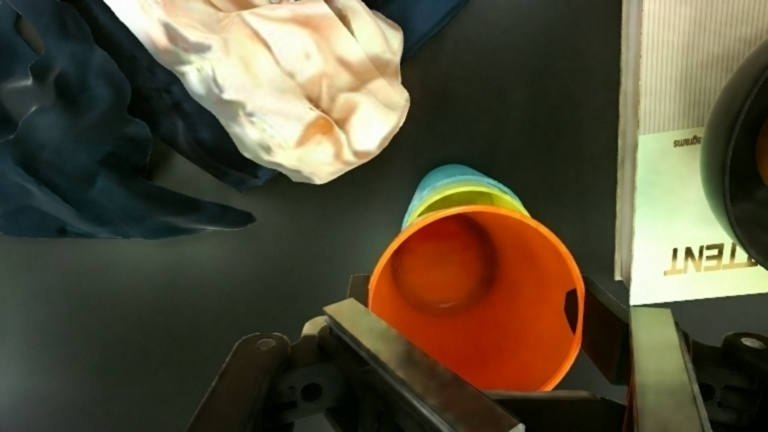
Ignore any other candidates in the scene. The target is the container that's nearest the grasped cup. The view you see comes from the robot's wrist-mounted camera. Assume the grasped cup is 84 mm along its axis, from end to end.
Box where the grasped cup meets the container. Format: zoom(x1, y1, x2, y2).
zoom(220, 72, 580, 432)
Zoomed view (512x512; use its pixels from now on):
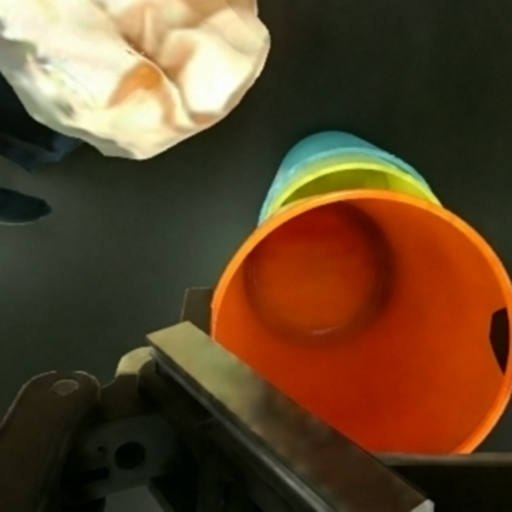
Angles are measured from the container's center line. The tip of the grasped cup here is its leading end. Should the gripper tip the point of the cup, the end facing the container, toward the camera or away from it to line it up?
Toward the camera
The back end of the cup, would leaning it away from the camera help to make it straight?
Yes
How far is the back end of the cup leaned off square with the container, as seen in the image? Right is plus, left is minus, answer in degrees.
6°
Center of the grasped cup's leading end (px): [317, 270]
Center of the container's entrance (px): [354, 258]
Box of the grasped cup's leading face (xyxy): [248, 202, 385, 336]
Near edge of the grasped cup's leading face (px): [298, 205]
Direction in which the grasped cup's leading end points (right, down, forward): [0.00, -0.12, 0.99]
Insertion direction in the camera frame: [0.05, -0.33, 0.94]
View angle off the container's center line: 25°
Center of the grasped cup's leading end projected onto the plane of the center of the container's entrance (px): [314, 258]
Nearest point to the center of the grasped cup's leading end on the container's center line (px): [358, 269]
